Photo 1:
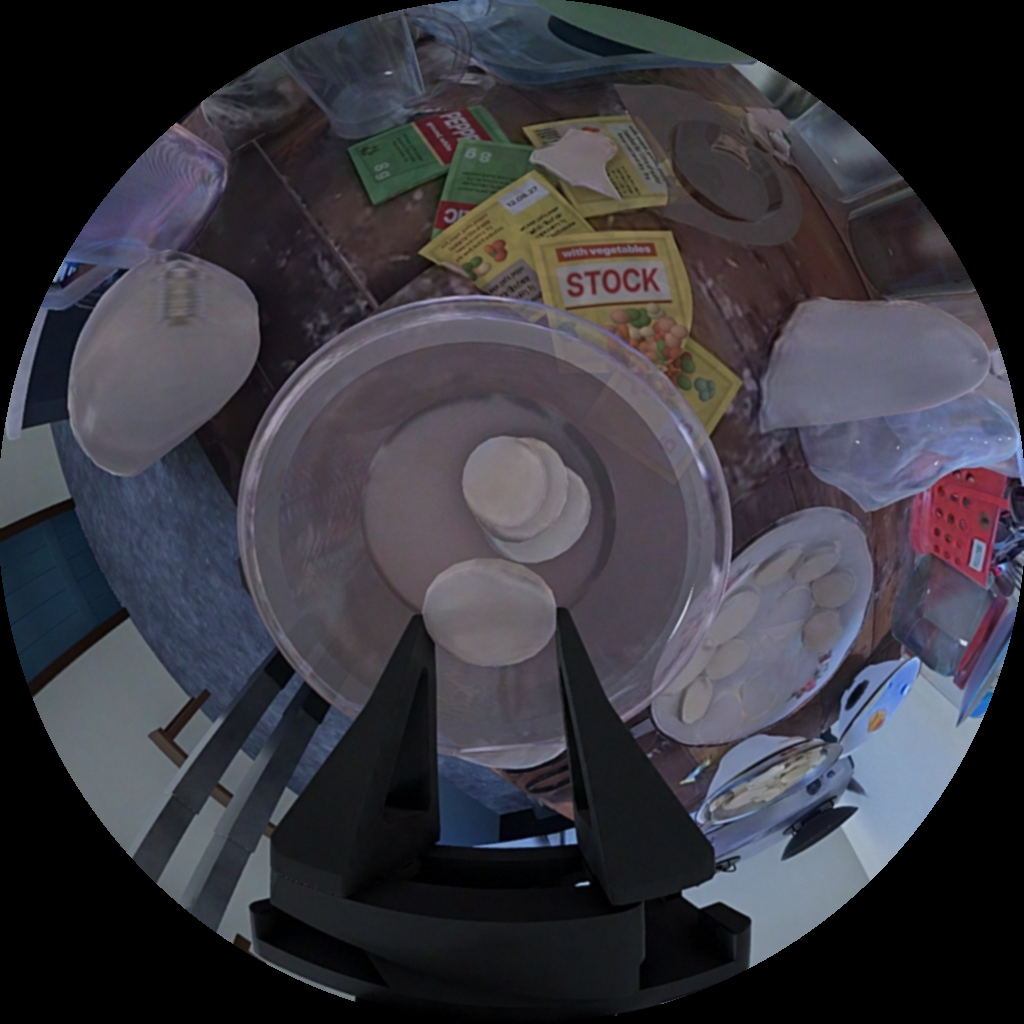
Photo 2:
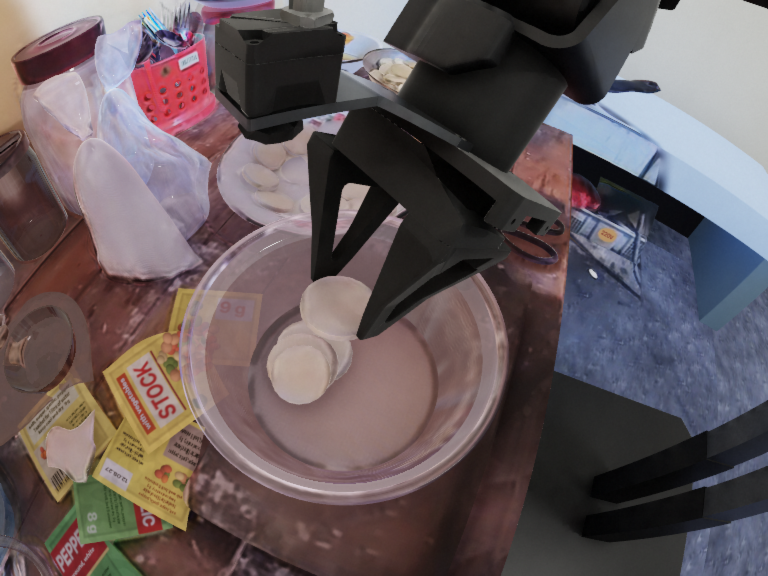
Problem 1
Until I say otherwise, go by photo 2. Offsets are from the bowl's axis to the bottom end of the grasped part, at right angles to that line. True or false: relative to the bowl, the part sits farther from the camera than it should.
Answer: True
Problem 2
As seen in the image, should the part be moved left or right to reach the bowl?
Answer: Right
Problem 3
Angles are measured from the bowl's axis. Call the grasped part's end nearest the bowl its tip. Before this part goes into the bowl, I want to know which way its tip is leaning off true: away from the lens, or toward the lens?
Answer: Toward the lens
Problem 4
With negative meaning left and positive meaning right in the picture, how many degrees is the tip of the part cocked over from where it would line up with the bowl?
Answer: -8°
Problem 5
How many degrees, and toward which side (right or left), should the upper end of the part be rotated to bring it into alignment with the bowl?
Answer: 8° to the left
